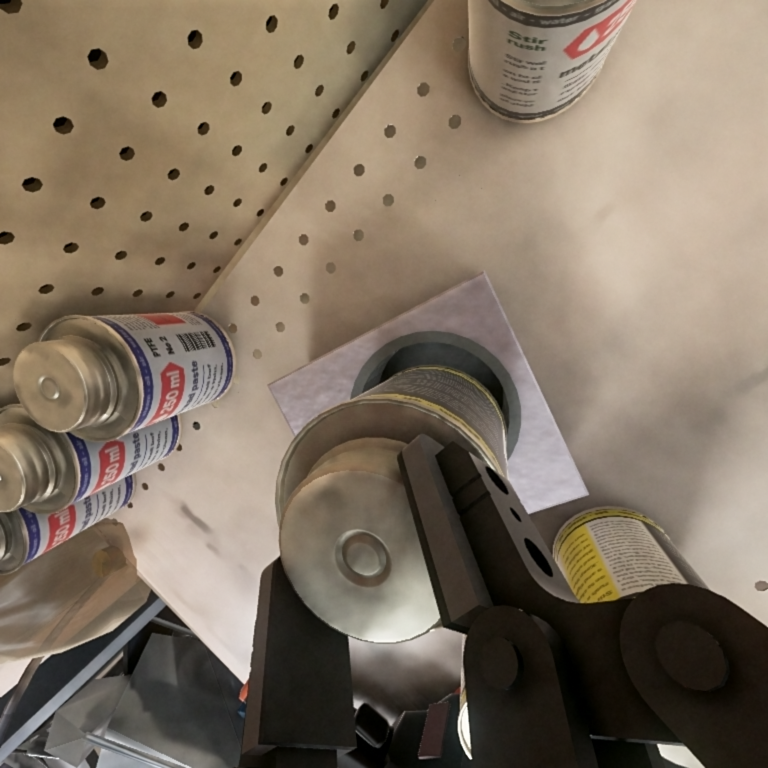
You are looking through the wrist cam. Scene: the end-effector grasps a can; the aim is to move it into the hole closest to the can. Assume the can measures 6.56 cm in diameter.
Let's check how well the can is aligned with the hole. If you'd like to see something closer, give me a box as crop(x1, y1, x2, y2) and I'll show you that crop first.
crop(230, 290, 660, 720)
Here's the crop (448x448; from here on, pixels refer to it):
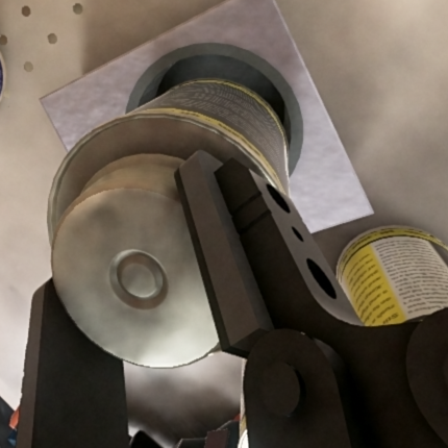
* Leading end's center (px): (210, 151)
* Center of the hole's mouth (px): (209, 132)
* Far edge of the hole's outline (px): (186, 199)
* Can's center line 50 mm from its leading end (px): (186, 194)
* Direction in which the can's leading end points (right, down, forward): [0.28, -0.15, 0.95]
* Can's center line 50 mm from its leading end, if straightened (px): (194, 203)
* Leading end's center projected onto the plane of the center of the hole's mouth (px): (212, 145)
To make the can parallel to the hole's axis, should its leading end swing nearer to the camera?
Yes
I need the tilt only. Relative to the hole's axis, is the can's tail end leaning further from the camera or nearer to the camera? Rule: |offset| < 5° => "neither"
neither
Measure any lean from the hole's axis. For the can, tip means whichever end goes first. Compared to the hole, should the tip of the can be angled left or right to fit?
Left.
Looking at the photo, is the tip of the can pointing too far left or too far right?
It's pointing too far right.
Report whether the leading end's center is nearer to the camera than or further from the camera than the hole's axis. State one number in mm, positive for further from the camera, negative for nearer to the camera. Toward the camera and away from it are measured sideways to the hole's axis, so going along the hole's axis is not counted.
5.5
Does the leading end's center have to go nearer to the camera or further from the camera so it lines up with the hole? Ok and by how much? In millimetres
Nearer, 5.5 mm
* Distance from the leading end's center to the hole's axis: 6.4 mm
